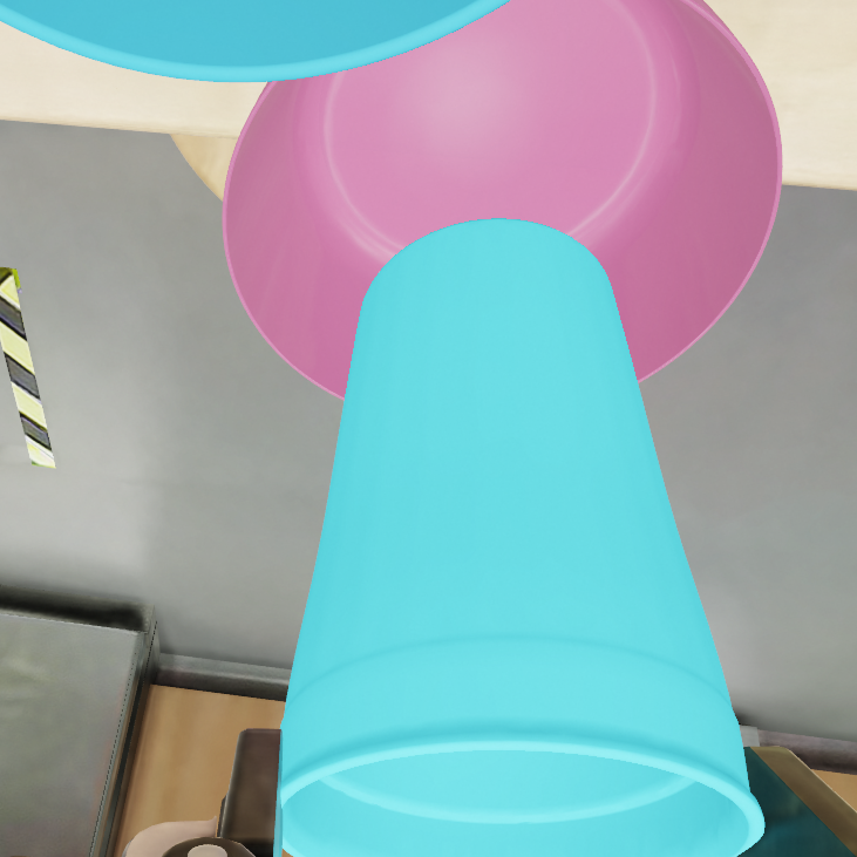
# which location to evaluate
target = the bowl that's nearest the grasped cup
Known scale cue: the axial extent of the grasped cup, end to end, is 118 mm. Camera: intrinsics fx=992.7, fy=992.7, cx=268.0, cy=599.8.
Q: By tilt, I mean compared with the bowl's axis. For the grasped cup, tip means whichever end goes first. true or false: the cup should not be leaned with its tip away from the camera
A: false

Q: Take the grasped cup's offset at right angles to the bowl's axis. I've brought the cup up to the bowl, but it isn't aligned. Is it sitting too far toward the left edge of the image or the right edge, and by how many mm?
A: The left edge, 1.0 mm

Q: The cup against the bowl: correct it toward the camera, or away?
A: toward the camera

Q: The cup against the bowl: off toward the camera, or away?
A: away
